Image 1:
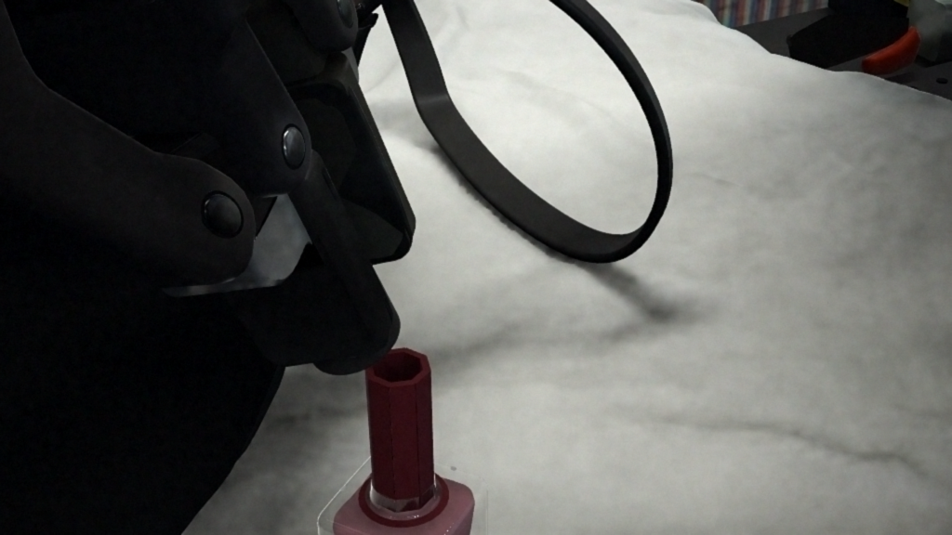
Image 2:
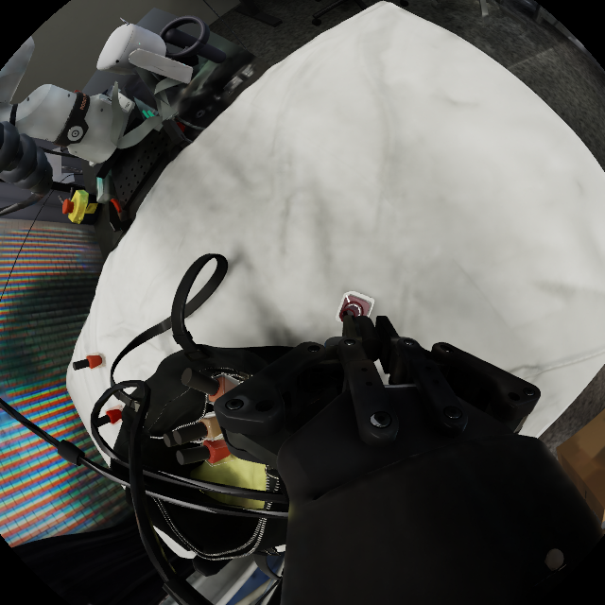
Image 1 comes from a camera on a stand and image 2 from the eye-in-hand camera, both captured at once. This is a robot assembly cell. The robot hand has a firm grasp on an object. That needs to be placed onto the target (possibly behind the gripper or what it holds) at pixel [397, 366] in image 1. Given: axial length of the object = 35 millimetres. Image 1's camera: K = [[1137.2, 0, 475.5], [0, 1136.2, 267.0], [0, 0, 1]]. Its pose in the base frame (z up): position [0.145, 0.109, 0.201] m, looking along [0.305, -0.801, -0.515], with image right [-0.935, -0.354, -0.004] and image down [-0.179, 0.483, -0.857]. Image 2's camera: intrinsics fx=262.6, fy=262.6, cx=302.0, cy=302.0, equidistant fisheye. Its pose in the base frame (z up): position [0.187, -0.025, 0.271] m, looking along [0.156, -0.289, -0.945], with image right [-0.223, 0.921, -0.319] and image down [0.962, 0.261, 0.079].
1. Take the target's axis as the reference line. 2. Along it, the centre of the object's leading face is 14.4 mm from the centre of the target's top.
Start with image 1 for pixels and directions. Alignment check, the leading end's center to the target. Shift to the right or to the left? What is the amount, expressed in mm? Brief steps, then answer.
Leading end at [355, 337], target at [397, 366]
Gap along the axis ≈ 14.4 mm
Pushed straight on, it lands at [359, 404]
Its miss has a component of 39.9 px to the left
Scale that way ≈ 5.48 px/mm
Offset = 39.9 / 5.48 = 7.3 mm
Answer: Right, 7.3 mm
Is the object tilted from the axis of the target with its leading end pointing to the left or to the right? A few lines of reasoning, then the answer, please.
Leading end at [355, 337]
10 mm back along its center line: [333, 299]
If it were straight, that would be at [351, 288]
The difference has a component of 18.9 px to the left
At about 6.02 px/mm, that's 18.9 / 6.02 = 3.1 mm
Its rear end leans asin(3.1 / 10) = 18° that way, so its leading end points to the right
Answer: Right
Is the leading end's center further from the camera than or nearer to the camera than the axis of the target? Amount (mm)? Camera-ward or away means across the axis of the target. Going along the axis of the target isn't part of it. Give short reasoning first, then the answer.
Leading end at [355, 337], target at [397, 366]
Gap along the axis ≈ 14.4 mm
Pushed straight on, it lands at [359, 404]
Its miss has a component of 34.8 px nearer to the camera
Scale that way ≈ 3.28 px/mm
Offset = 34.8 / 3.28 = 10.6 mm
Answer: Nearer, 10.6 mm
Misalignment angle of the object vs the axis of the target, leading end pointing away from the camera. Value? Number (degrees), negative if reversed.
11
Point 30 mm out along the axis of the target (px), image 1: [390, 227]
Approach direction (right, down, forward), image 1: [0.00, 0.86, 0.52]
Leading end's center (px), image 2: [361, 326]
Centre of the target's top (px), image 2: [347, 316]
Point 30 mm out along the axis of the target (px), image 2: [340, 322]
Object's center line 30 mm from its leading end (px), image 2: [368, 347]
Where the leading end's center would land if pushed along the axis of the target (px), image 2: [363, 323]
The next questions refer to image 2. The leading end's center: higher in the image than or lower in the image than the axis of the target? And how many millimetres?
Lower, 4.6 mm
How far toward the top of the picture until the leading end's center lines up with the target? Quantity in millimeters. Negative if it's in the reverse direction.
4.6
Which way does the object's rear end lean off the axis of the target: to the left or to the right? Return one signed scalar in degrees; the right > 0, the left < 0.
15
